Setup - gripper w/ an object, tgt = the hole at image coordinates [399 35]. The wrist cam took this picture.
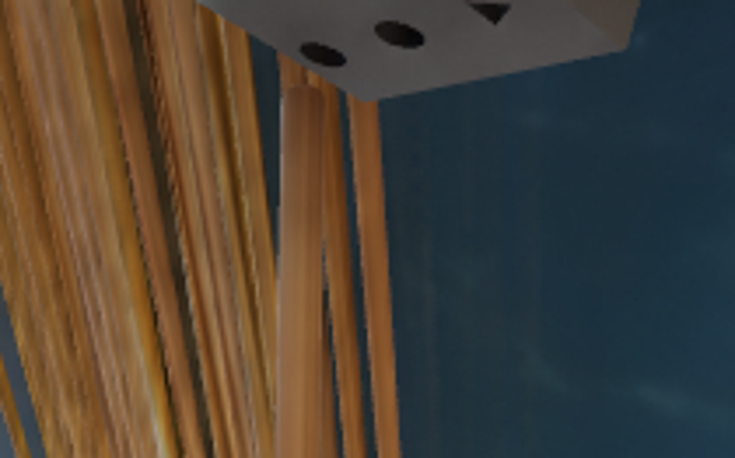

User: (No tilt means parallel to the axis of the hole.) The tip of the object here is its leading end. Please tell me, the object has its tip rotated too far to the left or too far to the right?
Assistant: Too far to the left.
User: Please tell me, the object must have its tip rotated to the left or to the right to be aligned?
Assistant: To the right.
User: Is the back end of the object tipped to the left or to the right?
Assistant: right
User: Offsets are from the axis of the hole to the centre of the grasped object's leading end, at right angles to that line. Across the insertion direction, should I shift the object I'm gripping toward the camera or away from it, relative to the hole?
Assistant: I should shift it toward the camera.
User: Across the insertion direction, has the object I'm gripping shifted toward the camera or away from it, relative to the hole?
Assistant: It has shifted away from the camera.
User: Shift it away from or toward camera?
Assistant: Toward
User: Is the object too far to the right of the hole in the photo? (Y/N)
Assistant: N
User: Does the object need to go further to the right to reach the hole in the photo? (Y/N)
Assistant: Y
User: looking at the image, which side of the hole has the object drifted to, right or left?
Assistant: left
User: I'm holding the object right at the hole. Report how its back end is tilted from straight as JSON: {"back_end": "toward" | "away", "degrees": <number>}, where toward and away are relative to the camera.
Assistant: {"back_end": "toward", "degrees": 19}
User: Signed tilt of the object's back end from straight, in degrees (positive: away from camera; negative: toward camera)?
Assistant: -19°
